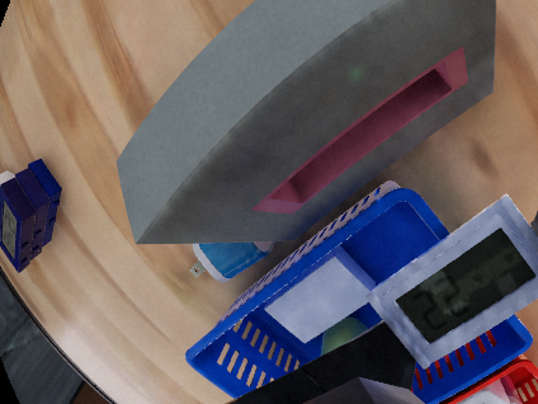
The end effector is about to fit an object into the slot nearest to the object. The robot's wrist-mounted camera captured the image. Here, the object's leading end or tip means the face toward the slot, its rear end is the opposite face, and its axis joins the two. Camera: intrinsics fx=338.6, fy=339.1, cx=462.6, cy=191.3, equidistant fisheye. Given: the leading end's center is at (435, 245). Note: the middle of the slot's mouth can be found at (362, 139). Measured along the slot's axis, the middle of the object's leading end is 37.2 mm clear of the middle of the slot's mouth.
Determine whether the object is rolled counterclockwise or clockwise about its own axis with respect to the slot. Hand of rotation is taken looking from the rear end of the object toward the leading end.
Counterclockwise

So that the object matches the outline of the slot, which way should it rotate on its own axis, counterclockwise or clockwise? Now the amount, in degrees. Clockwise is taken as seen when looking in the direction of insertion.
Clockwise, 7°

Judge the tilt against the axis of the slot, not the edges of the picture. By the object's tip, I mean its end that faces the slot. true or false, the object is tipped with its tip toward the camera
true

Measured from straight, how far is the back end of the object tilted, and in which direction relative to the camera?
5°, away from the camera
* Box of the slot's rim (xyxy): [268, 61, 452, 203]
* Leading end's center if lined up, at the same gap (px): (432, 243)
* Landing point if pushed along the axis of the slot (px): (375, 157)
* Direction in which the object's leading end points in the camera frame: [-0.59, -0.81, 0.03]
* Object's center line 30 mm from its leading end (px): (487, 315)

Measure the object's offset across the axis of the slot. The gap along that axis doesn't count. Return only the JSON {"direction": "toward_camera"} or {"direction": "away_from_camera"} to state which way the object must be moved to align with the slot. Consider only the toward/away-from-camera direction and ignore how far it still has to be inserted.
{"direction": "toward_camera"}

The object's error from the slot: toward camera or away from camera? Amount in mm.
Away from camera, 19.2 mm.
